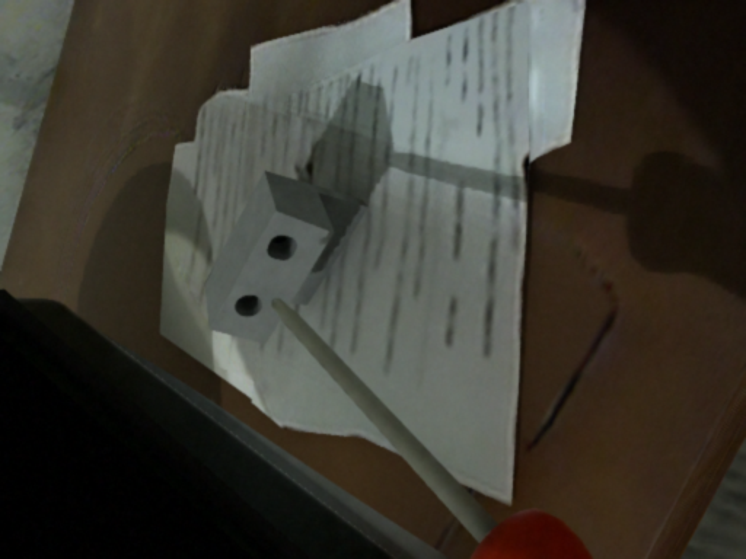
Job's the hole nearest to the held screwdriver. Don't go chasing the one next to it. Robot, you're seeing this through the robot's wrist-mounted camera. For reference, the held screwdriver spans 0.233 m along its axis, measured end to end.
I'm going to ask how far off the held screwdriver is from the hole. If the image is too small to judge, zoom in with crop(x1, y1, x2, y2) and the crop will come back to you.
crop(160, 200, 340, 380)
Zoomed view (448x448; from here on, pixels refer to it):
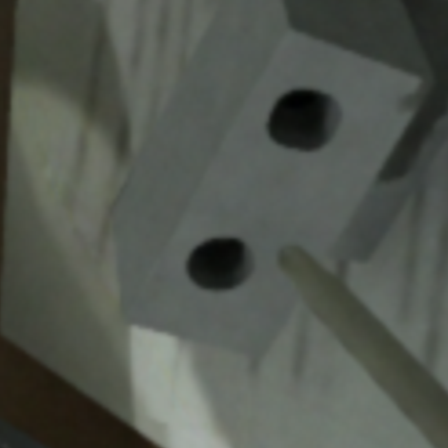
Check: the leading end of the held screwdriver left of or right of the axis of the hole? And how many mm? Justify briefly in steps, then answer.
Leading end at (282, 248), hole at (304, 120)
Gap along the axis ≈ 24.9 mm
Pushed straight in, it lands at (259, 151)
Its miss has a component of 52.1 px left
Scale that way ≈ 6.64 px/mm
Offset = 52.1 / 6.64 = 7.8 mm
=> 7.8 mm left
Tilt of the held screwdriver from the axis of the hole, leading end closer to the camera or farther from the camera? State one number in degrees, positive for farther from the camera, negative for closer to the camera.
6
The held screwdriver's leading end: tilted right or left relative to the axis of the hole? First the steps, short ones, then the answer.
Leading end at (282, 248)
30 mm back along its center line: (374, 347)
If it were straight, that would be at (316, 389)
The difference has a component of 66.8 px right
At about 7.98 px/mm, that's 66.8 / 7.98 = 8.4 mm
Its tail end leans asin(8.4 / 30) = 16° that way, so its leading end points left
=> Left
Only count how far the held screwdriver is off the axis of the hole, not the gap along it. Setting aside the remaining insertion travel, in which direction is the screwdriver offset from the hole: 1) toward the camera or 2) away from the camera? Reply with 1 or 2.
2
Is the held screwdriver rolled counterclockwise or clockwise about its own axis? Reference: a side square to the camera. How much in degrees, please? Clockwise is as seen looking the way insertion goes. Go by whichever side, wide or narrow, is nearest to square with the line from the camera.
Can't tell exactly from this view: somewhere between 14° clockwise and 16° counterclockwise. A closer look or another angle would help.
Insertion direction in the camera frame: [-0.26, -0.58, 0.77]
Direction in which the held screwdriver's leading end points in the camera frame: [-0.50, -0.39, 0.77]
